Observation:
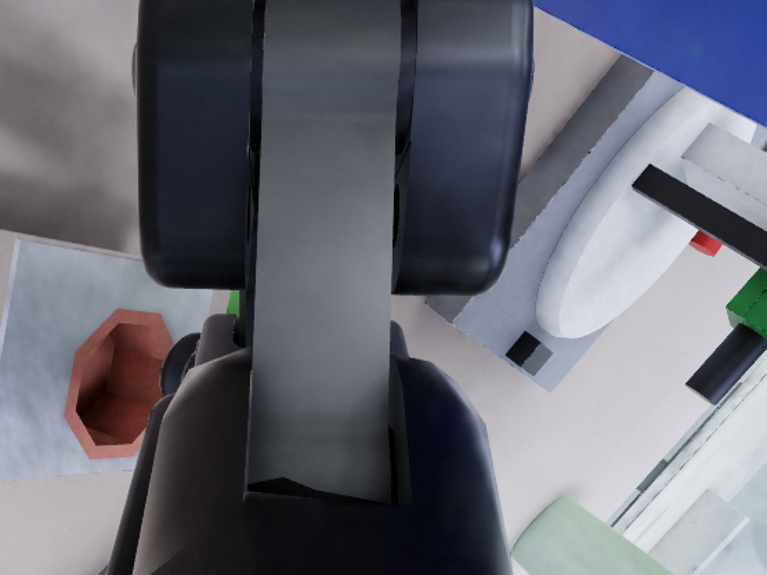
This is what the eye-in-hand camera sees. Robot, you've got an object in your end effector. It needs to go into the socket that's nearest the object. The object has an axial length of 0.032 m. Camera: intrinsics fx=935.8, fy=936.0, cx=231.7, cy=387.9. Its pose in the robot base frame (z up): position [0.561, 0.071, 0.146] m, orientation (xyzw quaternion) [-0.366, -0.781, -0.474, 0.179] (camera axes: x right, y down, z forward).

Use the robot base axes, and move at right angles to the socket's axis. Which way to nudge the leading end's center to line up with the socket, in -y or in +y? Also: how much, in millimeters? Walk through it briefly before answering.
Move down in the image ≈ 6.2 mm, along [0.91, 0.13, 0.40]
Move away from the camera ≈ -3.4 mm, along [-0.17, 0.98, 0.07]
y: 6.2 × 0.13 + -3.4 × 0.98 = -2.5 mm
Final answer: 2.5 mm -y
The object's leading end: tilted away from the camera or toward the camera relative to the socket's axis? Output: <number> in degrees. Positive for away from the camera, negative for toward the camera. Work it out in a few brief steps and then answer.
If it were straight, the object would be seen about 51° from end-on
It's seen about 47° from end-on
Its tail end leans 51 - 47 = 4° toward the camera, so its leading end points away from the camera
Final answer: 4
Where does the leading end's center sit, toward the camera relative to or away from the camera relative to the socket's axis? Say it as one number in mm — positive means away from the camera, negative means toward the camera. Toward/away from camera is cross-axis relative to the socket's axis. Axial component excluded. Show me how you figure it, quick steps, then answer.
Leading end at x=183, y=371, socket at x=125, y=385
Gap along the axis ≈ 10.8 mm
Pushed straight in, it lands at x=145, y=360
Its miss has a component of 11.0 px away from the camera
Scale that way ≈ 3.24 px/mm
Offset = 11.0 / 3.24 = 3.4 mm
Final answer: 3.4
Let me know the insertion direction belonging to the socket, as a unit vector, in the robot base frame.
[0.38, 0.13, -0.92]
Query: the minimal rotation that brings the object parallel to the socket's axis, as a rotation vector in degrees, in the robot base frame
[-4, -1, -2]
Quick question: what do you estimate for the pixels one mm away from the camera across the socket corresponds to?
3.3
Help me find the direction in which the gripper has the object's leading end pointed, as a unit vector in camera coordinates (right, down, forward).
[-0.73, -0.23, 0.64]
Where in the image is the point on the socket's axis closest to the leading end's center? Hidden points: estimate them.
x=164, y=398
